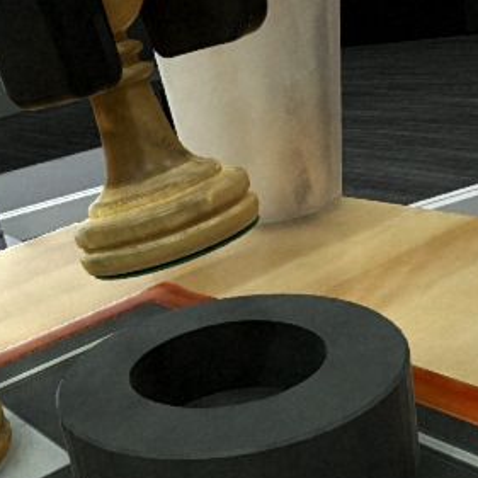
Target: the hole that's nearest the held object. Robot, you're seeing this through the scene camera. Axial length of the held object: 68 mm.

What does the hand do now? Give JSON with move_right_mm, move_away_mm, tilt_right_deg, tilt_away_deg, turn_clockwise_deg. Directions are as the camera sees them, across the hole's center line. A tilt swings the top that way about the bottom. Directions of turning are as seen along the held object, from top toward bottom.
{"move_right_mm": 5.0, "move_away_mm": 1.9, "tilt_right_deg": 8, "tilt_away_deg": -5, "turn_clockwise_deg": 0}
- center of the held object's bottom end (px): (173, 245)
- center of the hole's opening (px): (226, 361)
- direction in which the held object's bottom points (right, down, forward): [0.34, 0.90, 0.26]
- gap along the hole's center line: 22.2 mm
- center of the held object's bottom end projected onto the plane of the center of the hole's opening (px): (197, 371)
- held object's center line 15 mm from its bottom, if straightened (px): (155, 152)
